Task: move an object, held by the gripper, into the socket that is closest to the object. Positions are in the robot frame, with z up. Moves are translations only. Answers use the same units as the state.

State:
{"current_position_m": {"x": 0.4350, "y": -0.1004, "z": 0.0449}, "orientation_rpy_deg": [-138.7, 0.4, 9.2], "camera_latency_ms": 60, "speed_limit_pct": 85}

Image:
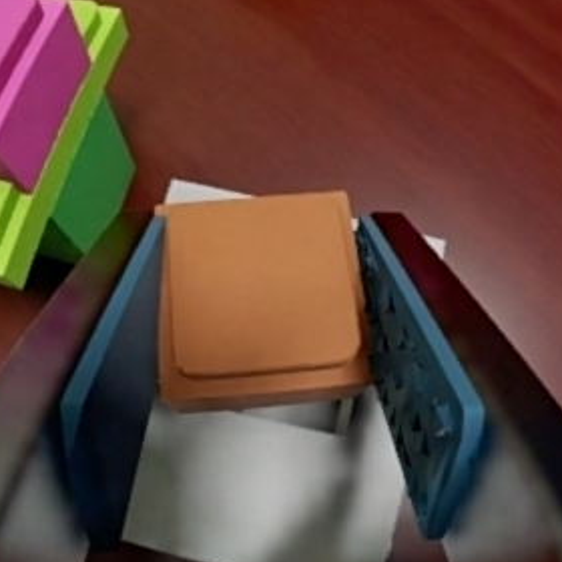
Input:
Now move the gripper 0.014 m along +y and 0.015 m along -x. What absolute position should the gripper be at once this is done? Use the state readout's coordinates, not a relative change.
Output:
{"x": 0.4200, "y": -0.0864, "z": 0.0449}
